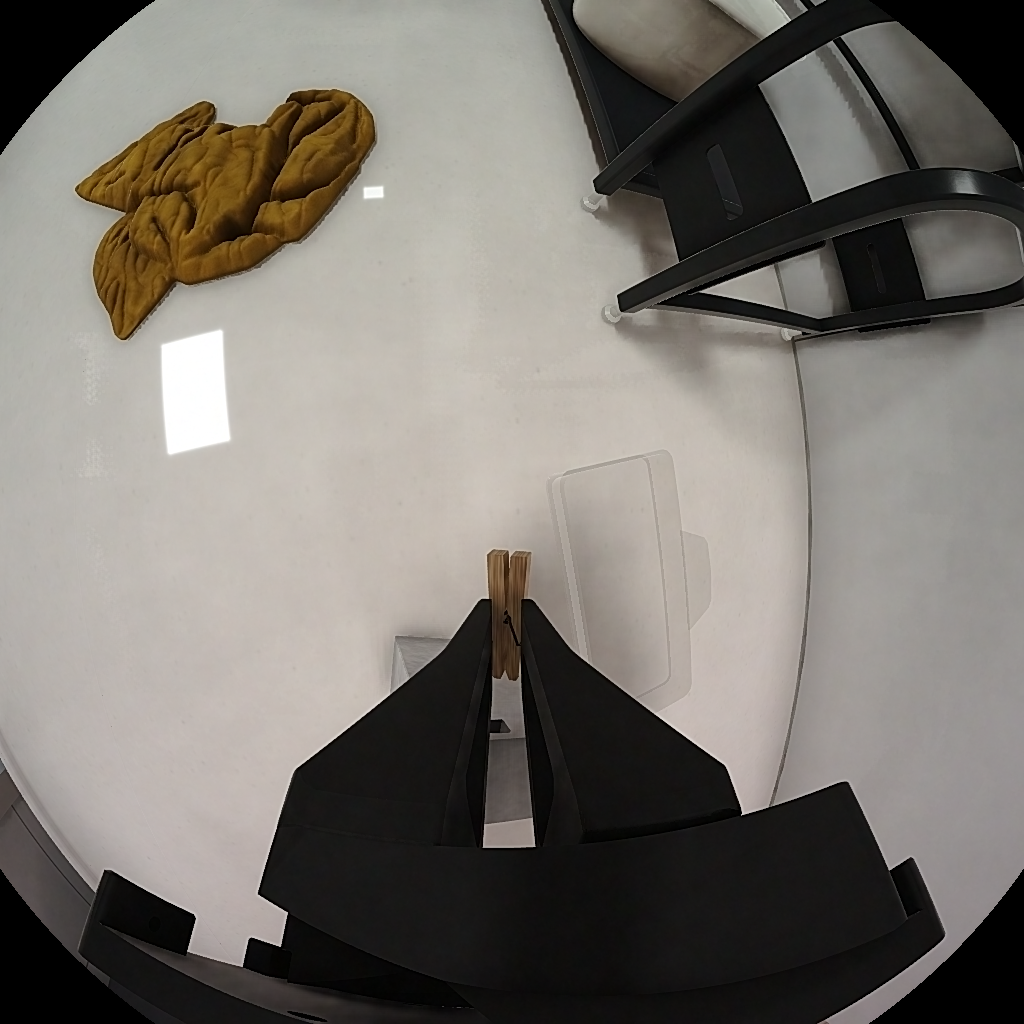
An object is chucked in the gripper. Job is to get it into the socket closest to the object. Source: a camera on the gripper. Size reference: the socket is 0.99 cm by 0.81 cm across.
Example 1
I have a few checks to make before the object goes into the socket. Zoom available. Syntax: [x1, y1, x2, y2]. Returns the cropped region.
[370, 550, 620, 800]
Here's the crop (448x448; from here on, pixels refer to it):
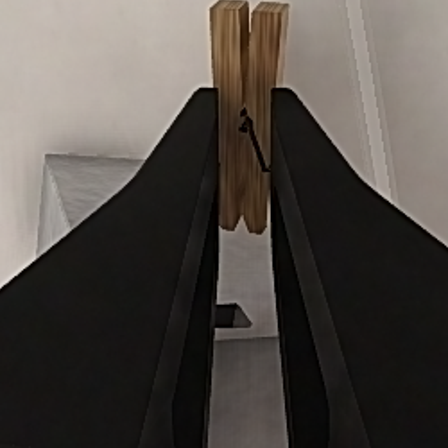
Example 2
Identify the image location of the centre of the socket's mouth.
(218,316)
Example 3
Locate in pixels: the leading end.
(245,223)
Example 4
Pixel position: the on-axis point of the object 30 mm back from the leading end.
(249,47)
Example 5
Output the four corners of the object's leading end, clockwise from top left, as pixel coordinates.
(226,211), (273,217), (266,235), (216,229)
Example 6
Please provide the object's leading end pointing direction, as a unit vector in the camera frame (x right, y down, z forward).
[-0.02, 0.99, 0.14]
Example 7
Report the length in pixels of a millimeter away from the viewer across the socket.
2.9
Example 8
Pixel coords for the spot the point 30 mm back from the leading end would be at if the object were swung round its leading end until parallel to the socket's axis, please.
(275,45)
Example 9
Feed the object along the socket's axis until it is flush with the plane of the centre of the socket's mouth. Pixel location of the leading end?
(230,313)
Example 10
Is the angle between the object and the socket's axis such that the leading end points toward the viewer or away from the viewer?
Away
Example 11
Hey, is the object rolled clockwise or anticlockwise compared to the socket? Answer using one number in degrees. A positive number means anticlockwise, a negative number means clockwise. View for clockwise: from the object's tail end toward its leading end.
-33
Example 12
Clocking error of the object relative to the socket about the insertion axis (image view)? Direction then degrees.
CW 33 deg
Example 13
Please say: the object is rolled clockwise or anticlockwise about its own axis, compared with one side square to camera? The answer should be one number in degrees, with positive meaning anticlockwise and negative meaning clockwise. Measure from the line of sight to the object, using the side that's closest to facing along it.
-12
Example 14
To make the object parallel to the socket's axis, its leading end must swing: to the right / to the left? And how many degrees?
Left, 7 deg
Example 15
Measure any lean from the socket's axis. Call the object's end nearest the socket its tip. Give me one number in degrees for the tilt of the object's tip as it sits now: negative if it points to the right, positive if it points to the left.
-7°
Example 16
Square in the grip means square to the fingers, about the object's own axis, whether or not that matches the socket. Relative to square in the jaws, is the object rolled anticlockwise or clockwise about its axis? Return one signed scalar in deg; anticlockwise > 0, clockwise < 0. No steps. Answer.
-13
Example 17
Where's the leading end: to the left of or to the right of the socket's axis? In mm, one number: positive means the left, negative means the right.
-2
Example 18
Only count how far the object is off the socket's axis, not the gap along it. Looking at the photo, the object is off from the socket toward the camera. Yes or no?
No
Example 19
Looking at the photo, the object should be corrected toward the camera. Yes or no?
Yes
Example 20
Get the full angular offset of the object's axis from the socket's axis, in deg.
10 deg
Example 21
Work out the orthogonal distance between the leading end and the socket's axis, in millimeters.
3 mm
